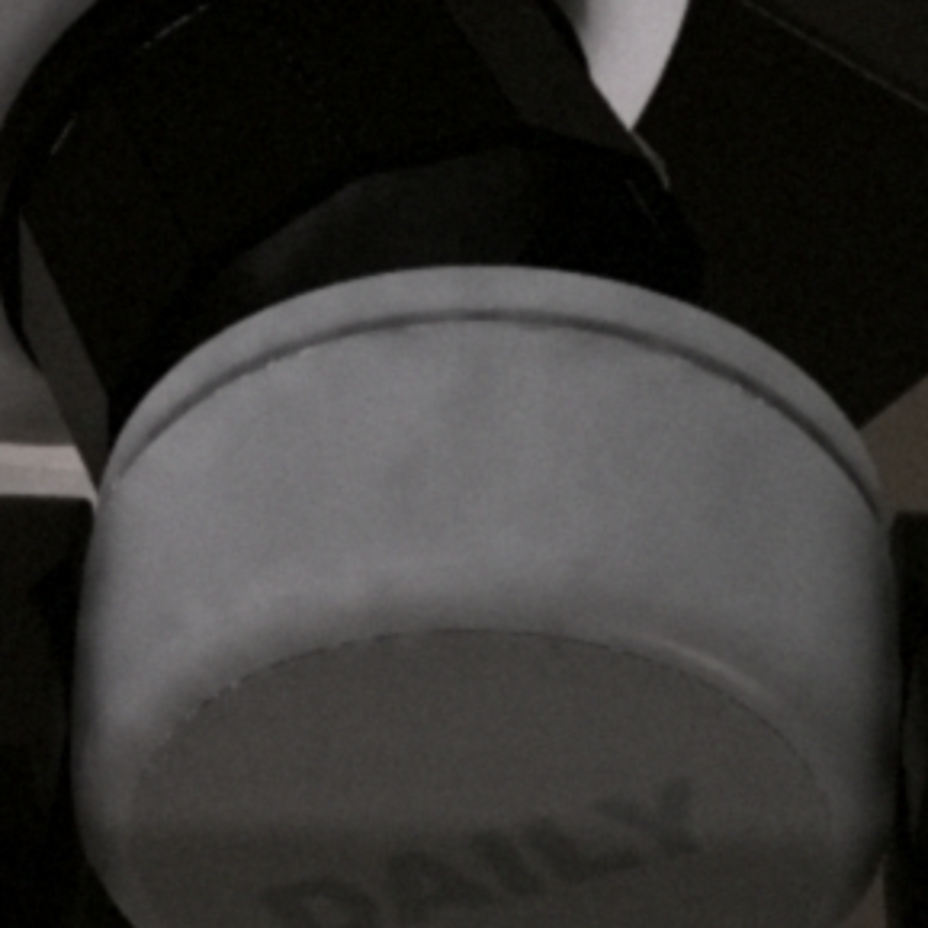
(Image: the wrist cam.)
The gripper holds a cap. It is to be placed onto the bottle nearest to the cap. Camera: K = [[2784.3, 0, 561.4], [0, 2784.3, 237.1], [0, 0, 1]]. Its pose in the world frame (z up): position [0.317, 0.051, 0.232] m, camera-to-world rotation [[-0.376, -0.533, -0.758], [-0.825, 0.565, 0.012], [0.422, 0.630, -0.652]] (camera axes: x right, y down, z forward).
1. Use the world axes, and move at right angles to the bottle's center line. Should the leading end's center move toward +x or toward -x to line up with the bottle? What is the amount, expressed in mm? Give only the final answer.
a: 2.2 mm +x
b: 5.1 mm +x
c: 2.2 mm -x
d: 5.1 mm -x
a
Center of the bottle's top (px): (414, 385)
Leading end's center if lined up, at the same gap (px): (490, 517)
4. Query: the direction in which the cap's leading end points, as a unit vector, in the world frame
[-0.20, -0.38, -0.90]
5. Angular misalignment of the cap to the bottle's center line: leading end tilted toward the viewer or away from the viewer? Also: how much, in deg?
Away, 10 degrees
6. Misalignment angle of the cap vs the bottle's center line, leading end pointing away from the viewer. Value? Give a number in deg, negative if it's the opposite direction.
10
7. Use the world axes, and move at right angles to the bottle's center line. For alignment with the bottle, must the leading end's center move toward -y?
Yes
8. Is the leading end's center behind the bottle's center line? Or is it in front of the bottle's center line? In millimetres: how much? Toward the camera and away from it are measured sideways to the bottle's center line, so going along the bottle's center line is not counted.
Behind, 2.3 mm
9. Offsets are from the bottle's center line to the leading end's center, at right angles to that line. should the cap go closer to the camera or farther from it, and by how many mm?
closer to the camera, 2.3 mm
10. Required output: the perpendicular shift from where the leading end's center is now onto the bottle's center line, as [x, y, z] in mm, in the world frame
[2.2, -0.9, 0.0]
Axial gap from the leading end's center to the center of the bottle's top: 10.0 mm
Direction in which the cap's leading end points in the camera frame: [0.01, -0.68, 0.74]
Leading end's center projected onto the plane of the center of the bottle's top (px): (418, 415)
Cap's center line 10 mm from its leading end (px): (487, 703)
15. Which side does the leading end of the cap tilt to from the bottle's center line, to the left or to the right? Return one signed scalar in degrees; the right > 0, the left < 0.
24
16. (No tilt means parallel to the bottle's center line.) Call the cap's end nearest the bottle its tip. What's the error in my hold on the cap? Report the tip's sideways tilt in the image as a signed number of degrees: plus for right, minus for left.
24°
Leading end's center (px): (493, 546)
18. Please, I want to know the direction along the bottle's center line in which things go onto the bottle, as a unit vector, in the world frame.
[0.00, 0.00, -1.00]
